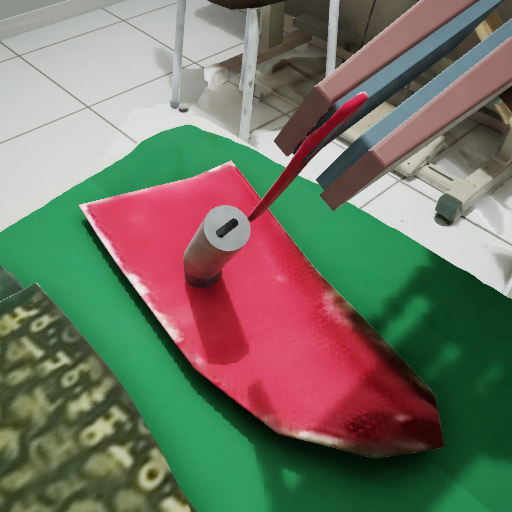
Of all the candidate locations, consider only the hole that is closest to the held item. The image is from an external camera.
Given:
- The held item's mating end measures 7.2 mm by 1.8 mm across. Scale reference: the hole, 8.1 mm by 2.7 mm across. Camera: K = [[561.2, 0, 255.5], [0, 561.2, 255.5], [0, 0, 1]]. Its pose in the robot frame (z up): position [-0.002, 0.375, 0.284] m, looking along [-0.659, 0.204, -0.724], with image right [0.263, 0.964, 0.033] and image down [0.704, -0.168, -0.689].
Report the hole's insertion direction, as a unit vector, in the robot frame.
[-0.52, -0.10, -0.85]
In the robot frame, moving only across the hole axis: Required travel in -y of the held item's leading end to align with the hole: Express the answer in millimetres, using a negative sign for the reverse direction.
3.9
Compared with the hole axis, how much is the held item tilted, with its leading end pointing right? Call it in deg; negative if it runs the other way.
0
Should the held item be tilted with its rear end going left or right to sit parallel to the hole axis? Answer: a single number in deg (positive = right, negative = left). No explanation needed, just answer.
0
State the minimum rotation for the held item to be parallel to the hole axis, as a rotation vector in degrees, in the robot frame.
[0, 0, 0]
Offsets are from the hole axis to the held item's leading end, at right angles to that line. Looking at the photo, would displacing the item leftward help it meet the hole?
Yes
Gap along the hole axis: 16.1 mm
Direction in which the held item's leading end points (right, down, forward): [-0.26, 0.23, 0.94]
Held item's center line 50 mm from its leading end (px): (321,138)
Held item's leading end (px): (254,216)
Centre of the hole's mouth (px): (227,228)
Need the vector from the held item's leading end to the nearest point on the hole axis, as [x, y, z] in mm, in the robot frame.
[-1.4, -3.9, 1.3]
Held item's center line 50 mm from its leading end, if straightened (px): (323,137)
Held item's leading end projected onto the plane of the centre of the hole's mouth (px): (240,232)
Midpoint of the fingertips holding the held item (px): (334,146)
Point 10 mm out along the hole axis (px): (234,218)
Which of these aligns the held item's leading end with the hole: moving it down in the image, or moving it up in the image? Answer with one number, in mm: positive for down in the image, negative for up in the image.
-1.0
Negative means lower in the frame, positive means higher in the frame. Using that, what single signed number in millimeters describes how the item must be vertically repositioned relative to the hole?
+1.0 mm
